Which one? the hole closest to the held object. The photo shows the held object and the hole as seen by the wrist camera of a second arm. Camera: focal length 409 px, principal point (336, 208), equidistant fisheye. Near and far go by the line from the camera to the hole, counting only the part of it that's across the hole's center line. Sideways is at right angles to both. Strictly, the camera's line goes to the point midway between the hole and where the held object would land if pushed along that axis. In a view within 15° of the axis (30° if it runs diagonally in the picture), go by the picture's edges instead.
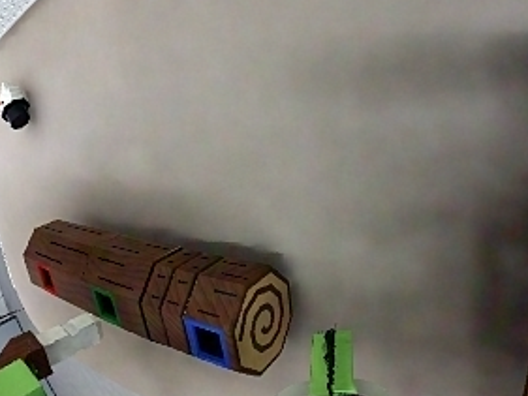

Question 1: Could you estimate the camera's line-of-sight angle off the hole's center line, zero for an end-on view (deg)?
63.7 degrees
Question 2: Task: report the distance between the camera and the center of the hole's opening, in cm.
22.6 cm
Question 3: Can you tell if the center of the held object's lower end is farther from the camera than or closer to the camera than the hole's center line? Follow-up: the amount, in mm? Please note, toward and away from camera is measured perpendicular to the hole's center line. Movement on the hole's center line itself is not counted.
Unclear from this view: probably between 9 mm closer and 2 mm farther. A closer look or another angle would help.
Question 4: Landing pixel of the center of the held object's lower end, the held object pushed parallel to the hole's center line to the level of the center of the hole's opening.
(113, 315)
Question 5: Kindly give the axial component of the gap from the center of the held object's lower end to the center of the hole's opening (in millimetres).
10 mm
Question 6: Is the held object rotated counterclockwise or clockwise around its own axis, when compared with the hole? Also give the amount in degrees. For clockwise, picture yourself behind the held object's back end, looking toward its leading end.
Can't tell exactly from this view: probably between 23.0 degrees clockwise and 14.0 degrees counterclockwise. A closer look or another angle would help.
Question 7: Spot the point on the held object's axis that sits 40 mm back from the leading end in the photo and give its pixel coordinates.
(31, 356)
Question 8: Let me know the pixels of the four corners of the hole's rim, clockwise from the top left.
(95, 291), (110, 297), (117, 321), (102, 314)
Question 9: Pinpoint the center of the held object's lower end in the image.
(98, 325)
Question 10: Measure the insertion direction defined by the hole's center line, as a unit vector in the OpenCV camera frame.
[0.39, -0.29, 0.87]
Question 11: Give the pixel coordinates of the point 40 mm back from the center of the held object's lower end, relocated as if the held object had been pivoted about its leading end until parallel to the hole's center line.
(36, 363)
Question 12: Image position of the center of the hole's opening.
(105, 306)
